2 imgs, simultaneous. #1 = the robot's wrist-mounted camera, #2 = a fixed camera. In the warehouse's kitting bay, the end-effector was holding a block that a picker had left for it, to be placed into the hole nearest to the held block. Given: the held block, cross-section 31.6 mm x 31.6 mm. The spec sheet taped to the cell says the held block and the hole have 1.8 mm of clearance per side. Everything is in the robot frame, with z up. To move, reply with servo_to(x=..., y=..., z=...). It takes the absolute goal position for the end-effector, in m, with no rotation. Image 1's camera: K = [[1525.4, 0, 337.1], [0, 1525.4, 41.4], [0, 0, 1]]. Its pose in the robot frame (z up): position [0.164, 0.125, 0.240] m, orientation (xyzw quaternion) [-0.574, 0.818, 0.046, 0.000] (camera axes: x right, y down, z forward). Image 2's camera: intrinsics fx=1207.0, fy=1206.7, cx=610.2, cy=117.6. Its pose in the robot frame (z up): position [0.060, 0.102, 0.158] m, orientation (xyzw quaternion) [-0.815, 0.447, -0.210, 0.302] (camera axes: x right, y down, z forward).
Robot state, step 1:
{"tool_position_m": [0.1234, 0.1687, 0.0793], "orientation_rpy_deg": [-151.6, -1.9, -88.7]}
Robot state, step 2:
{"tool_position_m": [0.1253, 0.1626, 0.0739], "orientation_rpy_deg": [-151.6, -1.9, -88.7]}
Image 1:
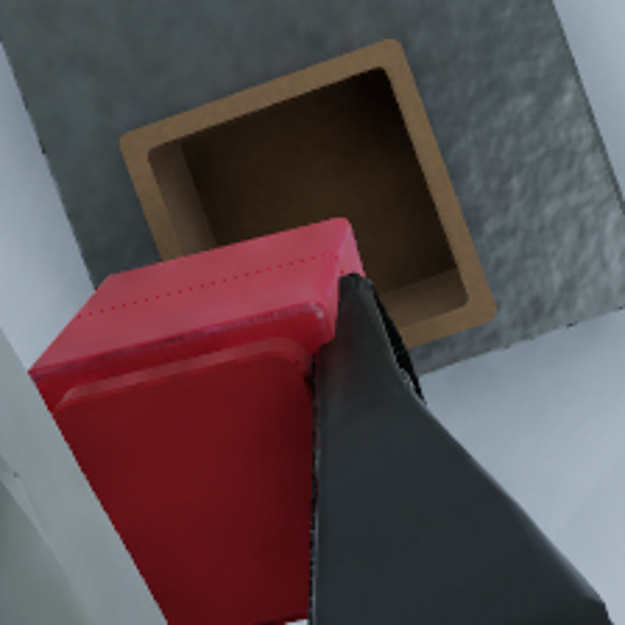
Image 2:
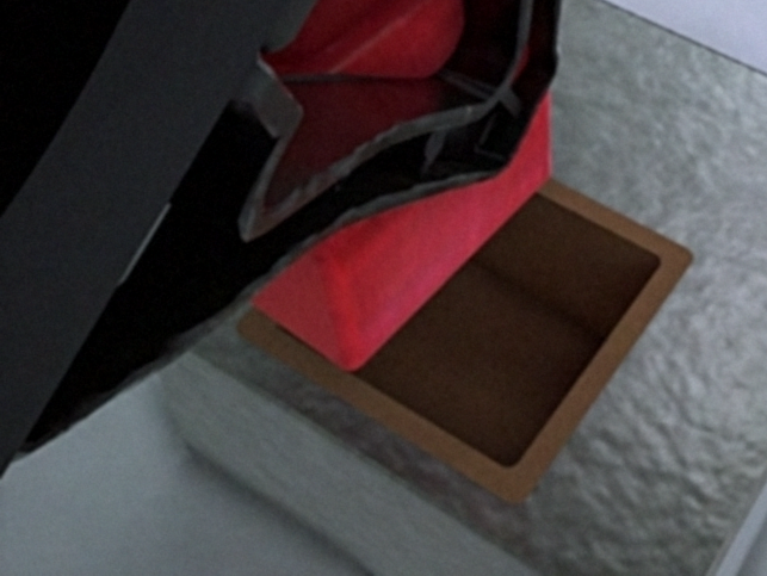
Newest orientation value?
[-151.6, -1.9, -88.7]
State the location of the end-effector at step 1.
[0.1234, 0.1687, 0.0793]
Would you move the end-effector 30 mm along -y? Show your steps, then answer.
Now at [0.1253, 0.1626, 0.0739]
Move by [0.0000, -0.0300, 0.0000]
x: 0.1253 + 0.0000 = 0.1253
y: 0.1626 - 0.0300 = 0.1326
z: 0.0739 + 0.0000 = 0.0739
Answer: servo_to(x=0.1253, y=0.1326, z=0.0739)
